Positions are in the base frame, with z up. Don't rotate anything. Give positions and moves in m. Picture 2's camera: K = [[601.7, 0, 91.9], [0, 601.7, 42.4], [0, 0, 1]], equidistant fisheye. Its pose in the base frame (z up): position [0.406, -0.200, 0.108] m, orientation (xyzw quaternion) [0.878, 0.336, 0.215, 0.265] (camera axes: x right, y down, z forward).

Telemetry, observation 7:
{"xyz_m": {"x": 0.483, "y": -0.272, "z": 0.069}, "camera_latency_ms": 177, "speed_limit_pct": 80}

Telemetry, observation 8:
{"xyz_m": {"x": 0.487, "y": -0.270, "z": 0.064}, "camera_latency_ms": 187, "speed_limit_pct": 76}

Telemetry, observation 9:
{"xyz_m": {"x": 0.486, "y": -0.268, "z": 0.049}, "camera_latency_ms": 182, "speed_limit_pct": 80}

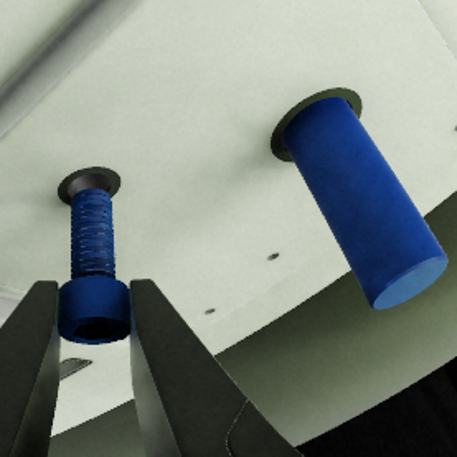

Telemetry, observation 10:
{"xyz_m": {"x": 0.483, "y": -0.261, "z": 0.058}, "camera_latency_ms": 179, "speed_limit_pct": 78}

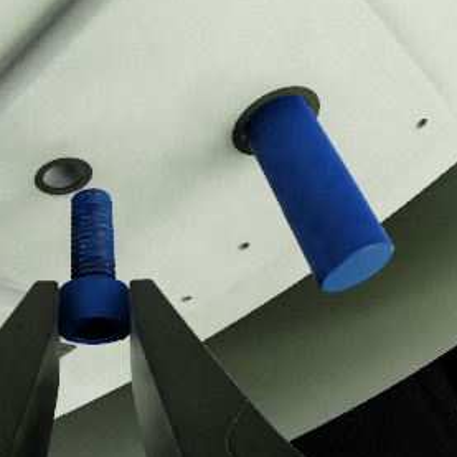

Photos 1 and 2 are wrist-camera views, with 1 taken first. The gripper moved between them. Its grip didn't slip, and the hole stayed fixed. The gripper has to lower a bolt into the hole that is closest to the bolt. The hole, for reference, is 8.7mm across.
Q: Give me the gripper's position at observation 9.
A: {"x": 0.486, "y": -0.268, "z": 0.049}

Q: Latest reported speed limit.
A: 78%
